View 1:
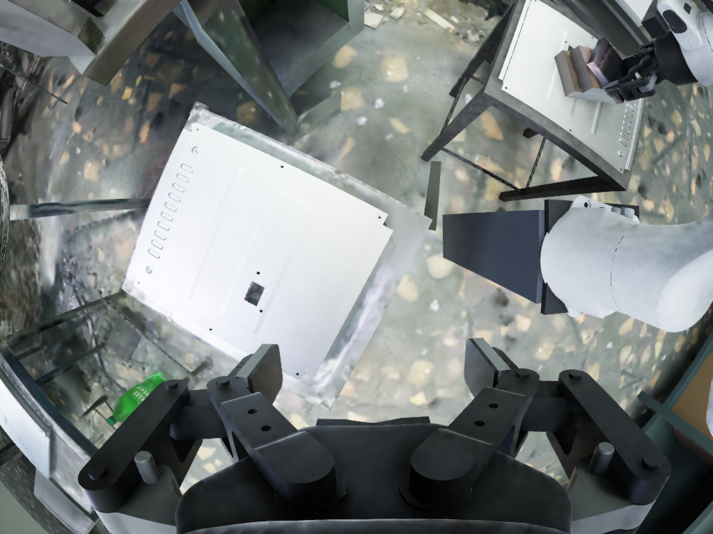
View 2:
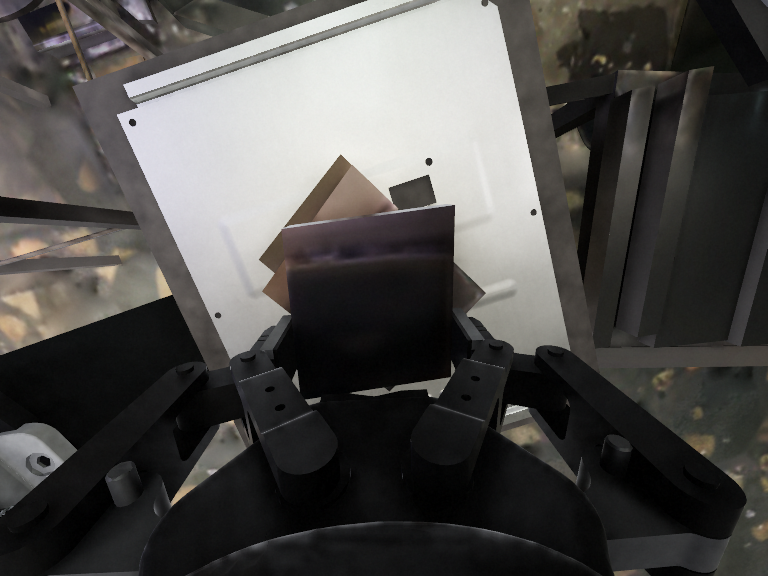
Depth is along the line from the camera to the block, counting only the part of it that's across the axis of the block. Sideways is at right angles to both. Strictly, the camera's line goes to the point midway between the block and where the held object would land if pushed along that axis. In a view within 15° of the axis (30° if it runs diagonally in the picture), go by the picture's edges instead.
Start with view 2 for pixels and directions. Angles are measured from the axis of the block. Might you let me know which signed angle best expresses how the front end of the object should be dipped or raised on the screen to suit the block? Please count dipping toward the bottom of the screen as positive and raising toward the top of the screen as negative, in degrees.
+5.0°
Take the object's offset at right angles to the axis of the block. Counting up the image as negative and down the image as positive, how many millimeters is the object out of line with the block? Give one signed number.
+5 mm
